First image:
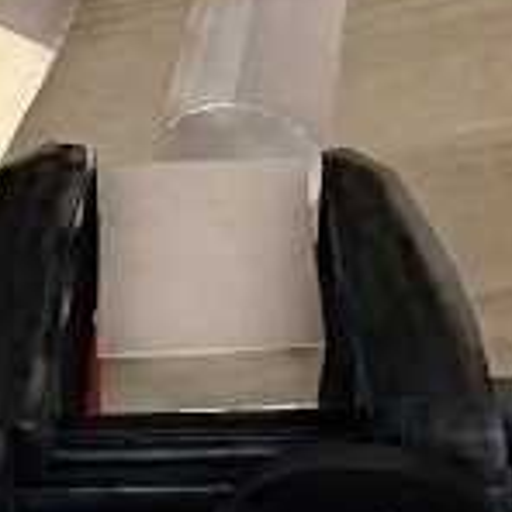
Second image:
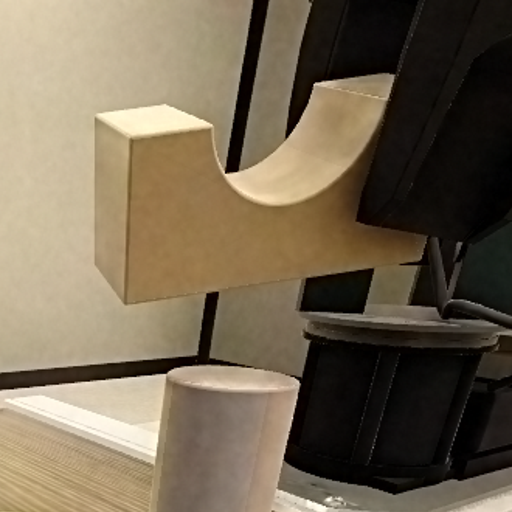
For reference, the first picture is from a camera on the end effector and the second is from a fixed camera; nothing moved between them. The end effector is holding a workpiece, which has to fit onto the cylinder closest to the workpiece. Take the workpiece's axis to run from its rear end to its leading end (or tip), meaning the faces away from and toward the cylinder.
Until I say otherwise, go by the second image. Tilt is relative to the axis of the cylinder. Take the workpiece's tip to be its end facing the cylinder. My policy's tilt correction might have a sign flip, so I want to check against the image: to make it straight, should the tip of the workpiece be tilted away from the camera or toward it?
The tip should be tilted toward the camera.
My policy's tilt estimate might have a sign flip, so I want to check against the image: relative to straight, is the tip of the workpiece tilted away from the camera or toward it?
The tip is tilted away from the camera.
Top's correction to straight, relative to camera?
15° away from the camera.
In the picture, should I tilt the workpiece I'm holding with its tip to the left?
Yes
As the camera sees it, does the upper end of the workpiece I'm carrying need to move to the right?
Yes
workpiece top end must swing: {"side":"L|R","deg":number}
{"side":"R","deg":2}
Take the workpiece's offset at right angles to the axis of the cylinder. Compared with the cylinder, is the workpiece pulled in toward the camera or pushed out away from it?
Pushed out
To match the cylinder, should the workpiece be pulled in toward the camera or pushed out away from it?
Pulled in
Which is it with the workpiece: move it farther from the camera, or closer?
Move it closer to the camera, 3 mm.
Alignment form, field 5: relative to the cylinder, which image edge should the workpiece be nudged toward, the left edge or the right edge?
Right edge
